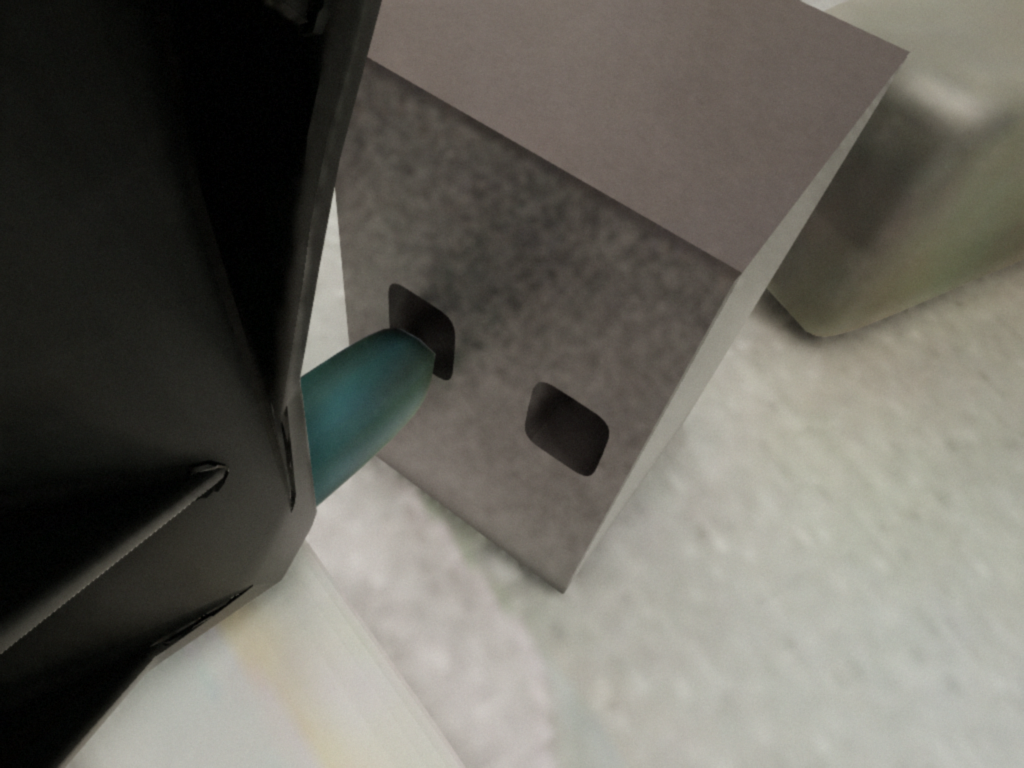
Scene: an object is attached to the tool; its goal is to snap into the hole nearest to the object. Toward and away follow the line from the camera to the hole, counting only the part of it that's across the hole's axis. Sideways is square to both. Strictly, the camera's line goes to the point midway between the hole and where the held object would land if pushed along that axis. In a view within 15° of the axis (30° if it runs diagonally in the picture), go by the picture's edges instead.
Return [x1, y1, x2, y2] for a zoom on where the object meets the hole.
[250, 230, 520, 500]
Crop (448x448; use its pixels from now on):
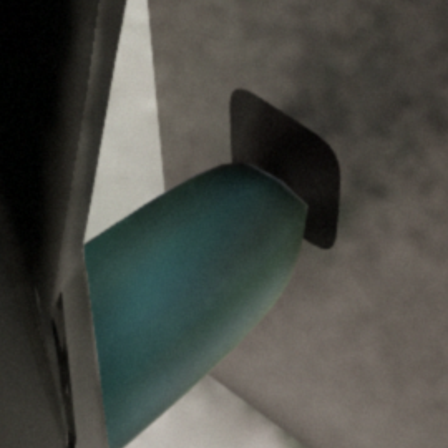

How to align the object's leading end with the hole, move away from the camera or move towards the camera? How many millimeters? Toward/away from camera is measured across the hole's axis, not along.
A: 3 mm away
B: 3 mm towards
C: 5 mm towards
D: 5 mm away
C

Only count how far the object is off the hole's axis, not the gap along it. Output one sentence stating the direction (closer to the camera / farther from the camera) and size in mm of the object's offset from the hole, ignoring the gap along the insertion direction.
The object is 5 mm farther from the camera.

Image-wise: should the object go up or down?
Up

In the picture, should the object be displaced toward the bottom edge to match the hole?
No

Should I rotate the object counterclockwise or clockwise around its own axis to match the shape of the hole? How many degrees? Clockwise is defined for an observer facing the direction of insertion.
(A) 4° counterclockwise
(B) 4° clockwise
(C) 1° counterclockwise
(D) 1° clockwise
A

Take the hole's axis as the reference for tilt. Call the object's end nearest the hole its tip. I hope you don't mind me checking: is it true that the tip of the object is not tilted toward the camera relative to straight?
Yes

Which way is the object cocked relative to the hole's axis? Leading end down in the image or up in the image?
Down

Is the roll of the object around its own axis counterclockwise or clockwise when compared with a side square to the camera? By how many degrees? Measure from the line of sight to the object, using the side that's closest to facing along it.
23° counterclockwise

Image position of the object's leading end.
(278, 211)

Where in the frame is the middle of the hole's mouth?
(283, 172)

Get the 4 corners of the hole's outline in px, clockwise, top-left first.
(229, 76), (344, 153), (333, 259), (231, 189)

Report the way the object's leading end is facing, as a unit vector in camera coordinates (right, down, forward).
[0.56, -0.52, 0.64]

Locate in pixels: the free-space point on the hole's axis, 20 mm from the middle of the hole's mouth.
(141, 306)

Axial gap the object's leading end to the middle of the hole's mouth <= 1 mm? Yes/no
Yes

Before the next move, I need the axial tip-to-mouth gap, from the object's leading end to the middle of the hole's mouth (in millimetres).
1

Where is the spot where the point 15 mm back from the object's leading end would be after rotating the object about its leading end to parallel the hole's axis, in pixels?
(177, 308)

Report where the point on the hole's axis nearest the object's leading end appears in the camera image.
(279, 176)

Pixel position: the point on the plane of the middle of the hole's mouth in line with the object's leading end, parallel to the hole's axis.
(282, 207)
